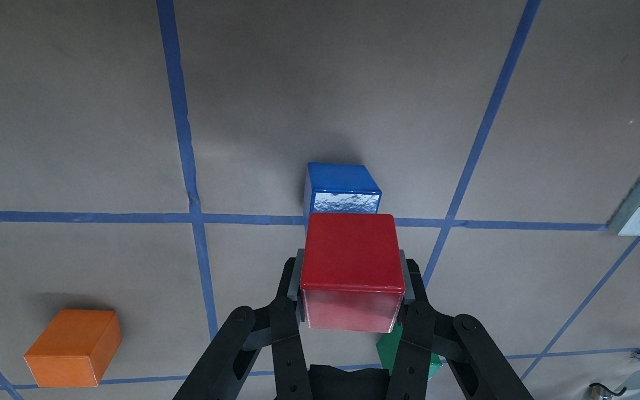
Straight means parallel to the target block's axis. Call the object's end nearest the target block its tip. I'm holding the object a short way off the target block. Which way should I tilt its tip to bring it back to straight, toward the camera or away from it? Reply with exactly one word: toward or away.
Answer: away
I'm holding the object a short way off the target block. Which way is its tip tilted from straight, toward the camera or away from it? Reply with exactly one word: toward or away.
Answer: toward
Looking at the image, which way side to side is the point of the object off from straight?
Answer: Right
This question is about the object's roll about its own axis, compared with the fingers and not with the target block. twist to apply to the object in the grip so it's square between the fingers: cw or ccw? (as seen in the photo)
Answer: ccw
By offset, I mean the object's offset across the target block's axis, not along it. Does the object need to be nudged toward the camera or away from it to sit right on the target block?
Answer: Away from it
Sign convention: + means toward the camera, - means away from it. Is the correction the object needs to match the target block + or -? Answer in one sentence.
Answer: The correction is -.
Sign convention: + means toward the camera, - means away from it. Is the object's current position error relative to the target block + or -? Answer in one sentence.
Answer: The error is +.
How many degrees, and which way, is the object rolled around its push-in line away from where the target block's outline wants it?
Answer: 9° counterclockwise.
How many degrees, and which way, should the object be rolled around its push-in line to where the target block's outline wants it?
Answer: 9° clockwise.
